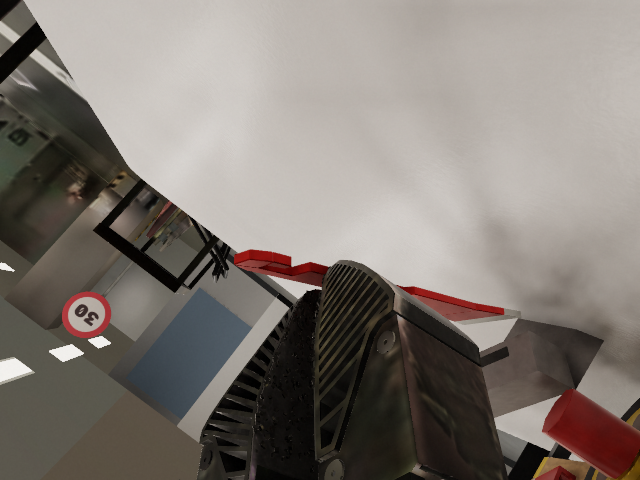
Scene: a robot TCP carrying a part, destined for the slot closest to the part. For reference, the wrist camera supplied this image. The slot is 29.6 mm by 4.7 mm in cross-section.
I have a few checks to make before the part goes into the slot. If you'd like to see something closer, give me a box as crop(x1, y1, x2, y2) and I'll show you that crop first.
crop(370, 190, 590, 410)
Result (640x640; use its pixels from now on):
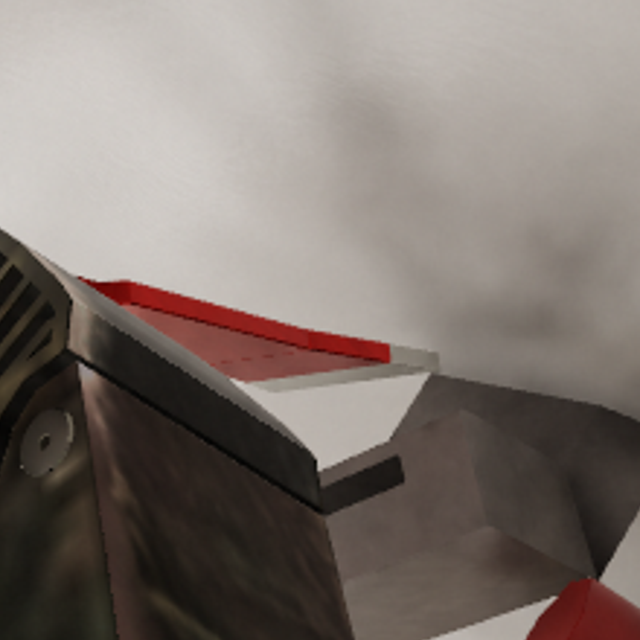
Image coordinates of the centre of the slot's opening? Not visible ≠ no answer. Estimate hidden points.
[320, 503]
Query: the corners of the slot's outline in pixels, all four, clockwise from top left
[243, 521], [399, 453], [405, 482], [247, 549]
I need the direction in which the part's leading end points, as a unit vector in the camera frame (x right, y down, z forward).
[0.70, 0.22, 0.68]
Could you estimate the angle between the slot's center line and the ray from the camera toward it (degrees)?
42
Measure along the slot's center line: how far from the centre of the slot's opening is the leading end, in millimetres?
2.7 mm
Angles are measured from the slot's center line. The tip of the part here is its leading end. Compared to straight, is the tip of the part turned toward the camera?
No
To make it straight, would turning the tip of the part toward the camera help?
Yes
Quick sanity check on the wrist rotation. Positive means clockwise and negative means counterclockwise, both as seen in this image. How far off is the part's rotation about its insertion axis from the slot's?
15°
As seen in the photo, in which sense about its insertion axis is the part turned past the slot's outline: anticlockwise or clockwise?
clockwise
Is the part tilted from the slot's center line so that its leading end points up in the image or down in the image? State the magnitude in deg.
8° up
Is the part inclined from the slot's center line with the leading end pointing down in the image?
no
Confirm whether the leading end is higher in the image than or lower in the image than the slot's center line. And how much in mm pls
19.9 mm higher
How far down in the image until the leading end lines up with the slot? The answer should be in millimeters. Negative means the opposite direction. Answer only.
19.9
